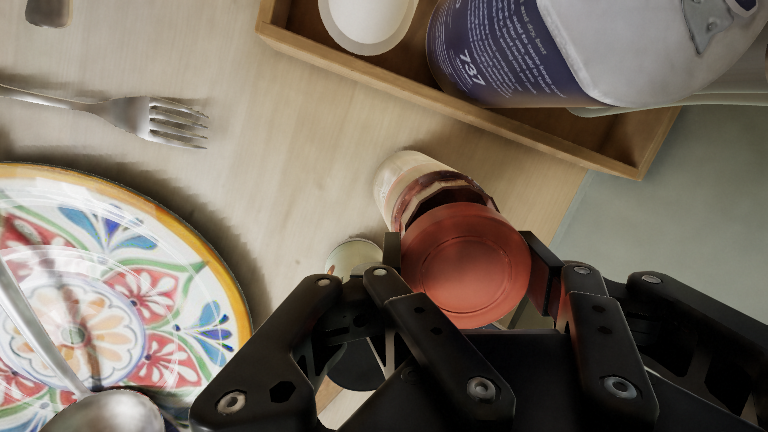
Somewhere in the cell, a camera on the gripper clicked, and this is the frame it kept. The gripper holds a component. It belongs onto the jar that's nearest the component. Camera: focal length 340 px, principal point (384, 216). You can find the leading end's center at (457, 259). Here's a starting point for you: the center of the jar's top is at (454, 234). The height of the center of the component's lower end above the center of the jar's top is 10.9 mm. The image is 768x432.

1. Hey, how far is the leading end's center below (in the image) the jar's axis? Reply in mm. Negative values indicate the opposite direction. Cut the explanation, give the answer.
7.6

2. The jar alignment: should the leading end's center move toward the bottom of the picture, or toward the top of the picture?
Up

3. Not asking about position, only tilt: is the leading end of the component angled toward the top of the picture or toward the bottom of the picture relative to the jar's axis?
Up

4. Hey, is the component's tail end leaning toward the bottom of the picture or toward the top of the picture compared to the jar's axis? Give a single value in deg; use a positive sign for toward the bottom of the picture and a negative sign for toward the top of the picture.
4.7

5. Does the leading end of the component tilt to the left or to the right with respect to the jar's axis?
Right

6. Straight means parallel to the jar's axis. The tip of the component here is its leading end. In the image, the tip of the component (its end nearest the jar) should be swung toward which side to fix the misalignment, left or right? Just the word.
left

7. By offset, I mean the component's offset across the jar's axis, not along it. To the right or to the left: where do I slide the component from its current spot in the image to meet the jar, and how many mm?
To the right, 1.8 mm

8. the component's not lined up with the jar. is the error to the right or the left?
to the left

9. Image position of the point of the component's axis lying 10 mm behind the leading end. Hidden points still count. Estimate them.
(462, 271)

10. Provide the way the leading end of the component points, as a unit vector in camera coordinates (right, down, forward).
[0.00, -0.38, 0.92]

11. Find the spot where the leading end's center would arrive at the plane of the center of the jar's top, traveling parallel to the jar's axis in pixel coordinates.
(450, 249)
